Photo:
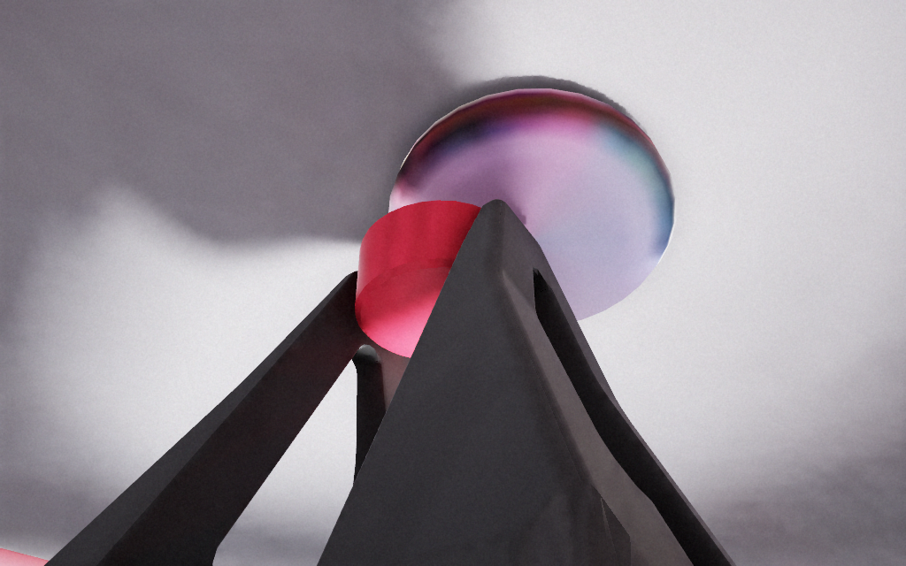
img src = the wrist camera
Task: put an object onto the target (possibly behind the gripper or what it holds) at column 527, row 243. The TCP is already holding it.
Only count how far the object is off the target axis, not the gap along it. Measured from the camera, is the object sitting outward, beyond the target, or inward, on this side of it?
Outward
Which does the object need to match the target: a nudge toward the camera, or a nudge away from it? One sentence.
It needs a nudge toward the camera.
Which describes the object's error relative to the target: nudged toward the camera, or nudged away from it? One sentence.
It's nudged away from the camera.
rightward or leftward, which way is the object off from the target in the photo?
leftward
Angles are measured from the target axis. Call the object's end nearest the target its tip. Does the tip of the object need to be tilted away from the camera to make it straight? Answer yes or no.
yes
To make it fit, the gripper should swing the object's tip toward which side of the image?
Right
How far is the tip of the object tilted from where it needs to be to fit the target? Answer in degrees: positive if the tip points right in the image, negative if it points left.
-6°
